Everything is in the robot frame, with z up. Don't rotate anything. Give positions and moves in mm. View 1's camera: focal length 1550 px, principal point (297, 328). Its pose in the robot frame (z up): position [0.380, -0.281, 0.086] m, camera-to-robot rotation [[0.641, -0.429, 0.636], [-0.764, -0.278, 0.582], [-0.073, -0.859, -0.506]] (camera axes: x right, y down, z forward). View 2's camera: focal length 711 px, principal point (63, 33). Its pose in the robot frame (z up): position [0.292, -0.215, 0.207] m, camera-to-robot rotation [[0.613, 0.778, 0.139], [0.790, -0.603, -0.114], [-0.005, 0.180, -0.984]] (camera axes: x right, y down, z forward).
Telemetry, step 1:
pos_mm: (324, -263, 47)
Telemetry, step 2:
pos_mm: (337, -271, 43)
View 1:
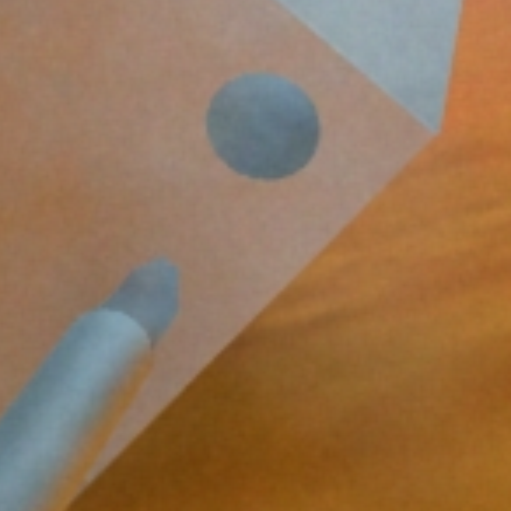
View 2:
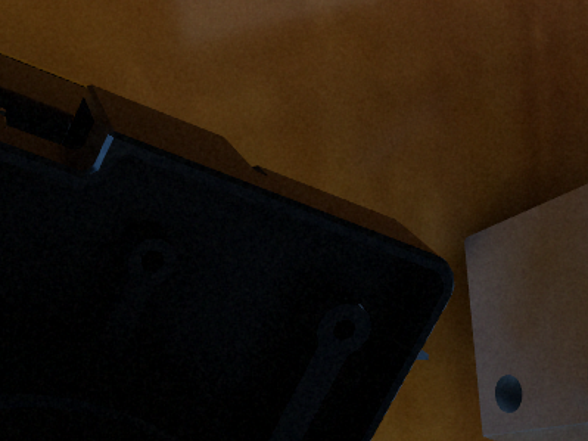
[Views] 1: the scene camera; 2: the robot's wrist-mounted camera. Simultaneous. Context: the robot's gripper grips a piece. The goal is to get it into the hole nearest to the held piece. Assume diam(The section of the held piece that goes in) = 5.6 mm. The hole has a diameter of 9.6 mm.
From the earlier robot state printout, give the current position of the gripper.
(337, -271, 43)
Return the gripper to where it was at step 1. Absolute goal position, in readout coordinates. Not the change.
(324, -263, 47)
